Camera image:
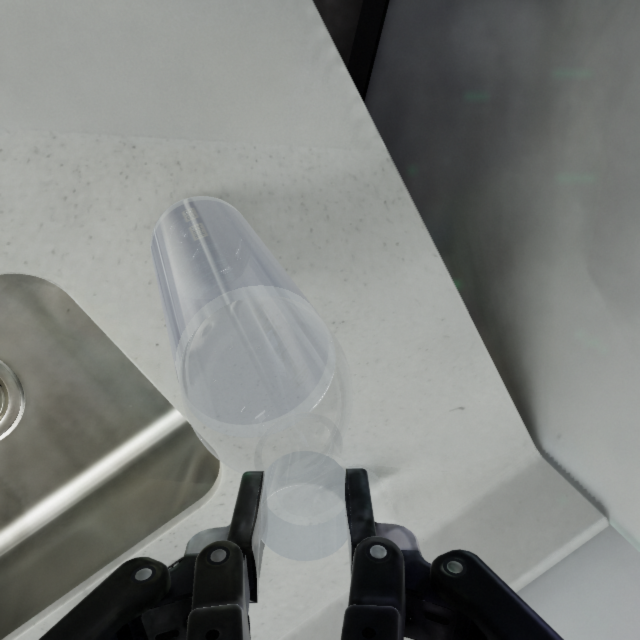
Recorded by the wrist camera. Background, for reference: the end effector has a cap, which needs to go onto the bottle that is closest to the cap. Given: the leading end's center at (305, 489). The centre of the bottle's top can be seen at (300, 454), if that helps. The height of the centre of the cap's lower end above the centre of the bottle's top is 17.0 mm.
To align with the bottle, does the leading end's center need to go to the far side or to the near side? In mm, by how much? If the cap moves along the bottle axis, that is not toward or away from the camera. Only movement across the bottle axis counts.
Near side, 0.2 mm
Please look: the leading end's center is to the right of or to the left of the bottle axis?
Left
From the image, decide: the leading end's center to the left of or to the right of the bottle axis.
Left
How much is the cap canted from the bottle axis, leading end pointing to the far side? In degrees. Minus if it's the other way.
10
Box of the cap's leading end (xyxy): [261, 450, 350, 525]
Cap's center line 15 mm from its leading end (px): (304, 518)
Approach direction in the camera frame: [-0.30, -0.40, 0.87]
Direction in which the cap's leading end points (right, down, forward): [0.02, -0.35, 0.94]
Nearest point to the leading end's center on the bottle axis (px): (314, 484)
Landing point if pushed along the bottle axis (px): (292, 458)
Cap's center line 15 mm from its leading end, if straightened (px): (319, 519)
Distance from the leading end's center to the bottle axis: 3.1 mm
